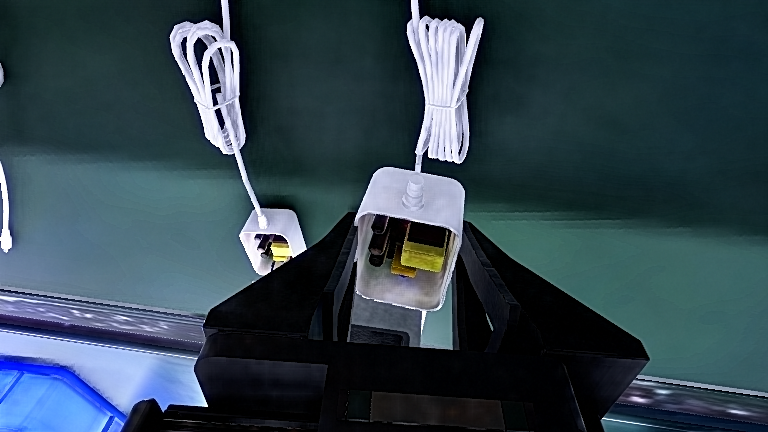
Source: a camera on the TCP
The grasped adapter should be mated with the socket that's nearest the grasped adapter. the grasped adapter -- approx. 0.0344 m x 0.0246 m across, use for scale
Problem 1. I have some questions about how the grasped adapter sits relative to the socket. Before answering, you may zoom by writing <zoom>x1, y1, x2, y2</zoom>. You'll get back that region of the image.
<zoom>240, 32, 640, 432</zoom>
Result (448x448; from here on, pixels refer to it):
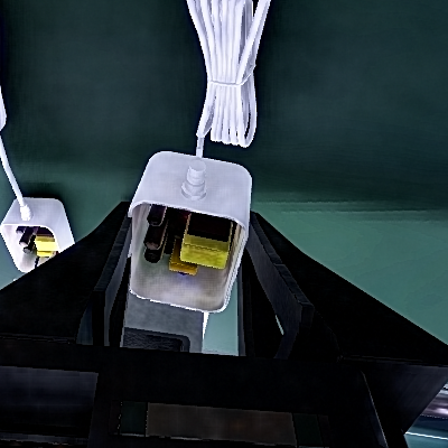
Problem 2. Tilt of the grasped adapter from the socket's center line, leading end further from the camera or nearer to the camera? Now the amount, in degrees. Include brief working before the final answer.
If it were straight, the grasped adapter would be seen about 38° from end-on
It's seen about 36° from end-on
Its tail end leans 38 - 36 = 2° nearer to the camera, so its leading end points further from the camera
=> Further, 2°
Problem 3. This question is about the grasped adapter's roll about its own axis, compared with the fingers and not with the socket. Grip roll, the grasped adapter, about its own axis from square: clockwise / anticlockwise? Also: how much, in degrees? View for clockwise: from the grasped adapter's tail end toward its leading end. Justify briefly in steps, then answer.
Across its leading end, its midline runs from (142, 270) to (219, 286)
Square in the fingers, that would run from (141, 275) to (219, 281)
So it's rolled about 9° clockwise
=> Clockwise, 9°
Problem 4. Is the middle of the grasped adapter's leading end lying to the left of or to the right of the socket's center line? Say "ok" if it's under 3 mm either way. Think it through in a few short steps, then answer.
Leading end at (180, 278), socket at (143, 360)
Gap along the axis ≈ 63.4 mm
Pushed straight in, it lands at (166, 363)
Its miss has a component of 23.3 px to the right
Scale that way ≈ 2.2 px/mm
Offset = 23.3 / 2.2 = 10.6 mm
=> Right
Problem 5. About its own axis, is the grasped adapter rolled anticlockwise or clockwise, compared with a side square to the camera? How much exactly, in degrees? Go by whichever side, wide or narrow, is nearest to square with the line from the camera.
Clockwise, 3°
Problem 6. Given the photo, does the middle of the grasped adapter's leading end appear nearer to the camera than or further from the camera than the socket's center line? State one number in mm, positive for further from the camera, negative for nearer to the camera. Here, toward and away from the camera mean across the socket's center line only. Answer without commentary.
-0.2
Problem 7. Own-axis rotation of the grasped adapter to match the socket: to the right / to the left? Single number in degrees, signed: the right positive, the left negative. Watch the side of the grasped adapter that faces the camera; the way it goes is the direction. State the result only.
5
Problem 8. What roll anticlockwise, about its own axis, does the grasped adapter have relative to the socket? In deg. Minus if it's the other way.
-5
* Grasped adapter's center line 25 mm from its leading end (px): (187, 233)
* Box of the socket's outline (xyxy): [97, 329, 185, 394]
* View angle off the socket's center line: 28°
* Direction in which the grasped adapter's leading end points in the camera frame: [-0.07, 0.70, 0.71]
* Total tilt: 2°
